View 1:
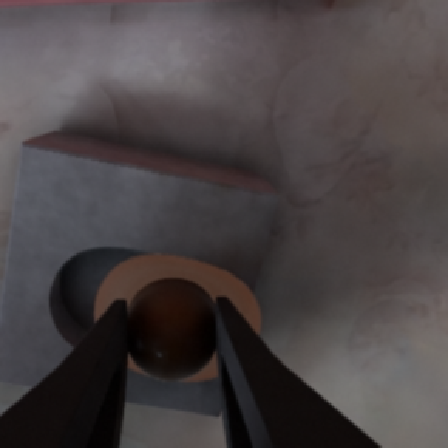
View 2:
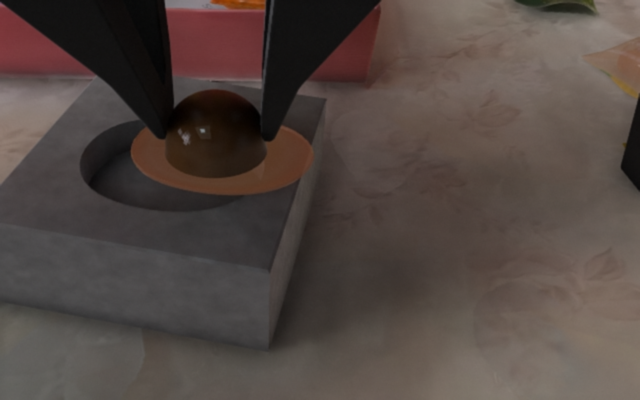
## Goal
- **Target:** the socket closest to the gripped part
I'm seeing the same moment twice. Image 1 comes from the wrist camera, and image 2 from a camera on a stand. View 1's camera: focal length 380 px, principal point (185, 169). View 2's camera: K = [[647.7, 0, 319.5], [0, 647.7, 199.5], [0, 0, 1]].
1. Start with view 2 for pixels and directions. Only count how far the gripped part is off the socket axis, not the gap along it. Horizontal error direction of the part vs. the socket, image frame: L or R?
R
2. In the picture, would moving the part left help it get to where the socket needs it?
Yes
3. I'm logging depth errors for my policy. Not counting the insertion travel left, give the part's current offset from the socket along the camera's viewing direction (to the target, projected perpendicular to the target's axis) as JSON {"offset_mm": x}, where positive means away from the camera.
{"offset_mm": -3}
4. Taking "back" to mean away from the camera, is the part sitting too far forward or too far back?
too far forward
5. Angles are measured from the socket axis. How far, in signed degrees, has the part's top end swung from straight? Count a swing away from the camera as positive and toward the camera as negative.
+5°
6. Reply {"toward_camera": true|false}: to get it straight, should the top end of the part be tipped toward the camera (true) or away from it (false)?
{"toward_camera": true}
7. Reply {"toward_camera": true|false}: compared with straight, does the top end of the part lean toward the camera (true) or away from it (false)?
{"toward_camera": false}
